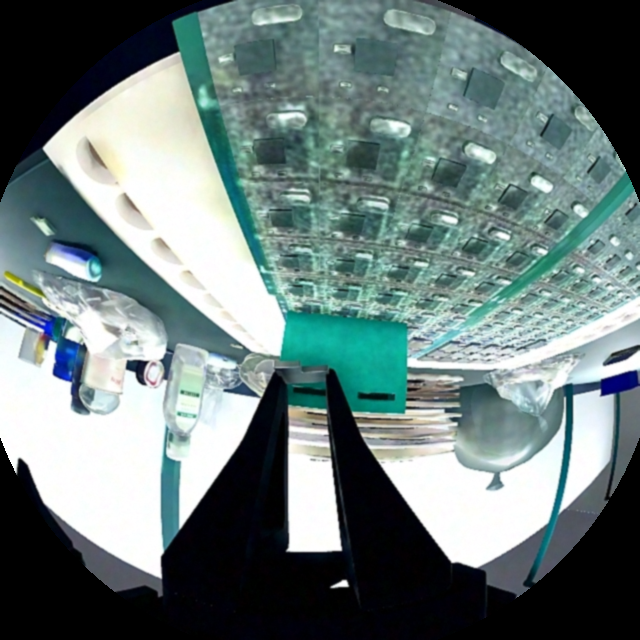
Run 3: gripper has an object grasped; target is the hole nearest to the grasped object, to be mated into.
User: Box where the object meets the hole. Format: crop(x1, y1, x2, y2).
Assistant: crop(240, 320, 340, 420)
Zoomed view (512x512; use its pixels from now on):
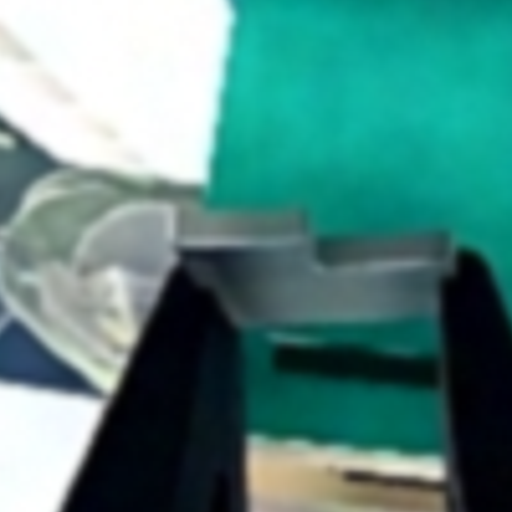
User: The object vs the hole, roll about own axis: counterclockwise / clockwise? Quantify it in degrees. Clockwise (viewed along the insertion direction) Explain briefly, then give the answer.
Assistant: Across its leading end, its midline runs from (220, 314) to (452, 303)
Matched to the hole, that would run from (221, 296) to (452, 321)
So it's rolled about 9° counterclockwise
=> counterclockwise, 9°
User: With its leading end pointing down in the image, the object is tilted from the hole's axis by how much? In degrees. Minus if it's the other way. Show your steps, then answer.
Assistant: Leading end at (335, 309)
20 mm back along its center line: (311, 224)
If it were straight, that would be at (321, 281)
The difference has a component of 57.2 px up in the image
At about 15.62 px/mm, that's 57.2 / 15.62 = 3.7 mm
Its tail end leans asin(3.7 / 20) = 11° that way, so its leading end points down in the image
=> 11
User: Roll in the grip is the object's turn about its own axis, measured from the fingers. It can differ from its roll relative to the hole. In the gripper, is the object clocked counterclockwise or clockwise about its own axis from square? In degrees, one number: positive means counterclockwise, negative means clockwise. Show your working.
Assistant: Across its leading end, its midline runs from (220, 314) to (452, 303)
Square in the fingers, that would run from (220, 313) to (452, 304)
So it's rolled about 1° counterclockwise
=> 1
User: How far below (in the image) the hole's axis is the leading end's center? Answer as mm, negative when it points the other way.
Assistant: -3.2
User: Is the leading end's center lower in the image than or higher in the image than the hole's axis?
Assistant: higher
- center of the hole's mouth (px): (361, 363)
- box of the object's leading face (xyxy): [220, 289, 453, 328]
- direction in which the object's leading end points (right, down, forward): [0.02, 0.51, 0.86]
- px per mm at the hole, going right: 10.3
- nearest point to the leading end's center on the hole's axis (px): (354, 349)
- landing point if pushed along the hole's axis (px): (346, 330)
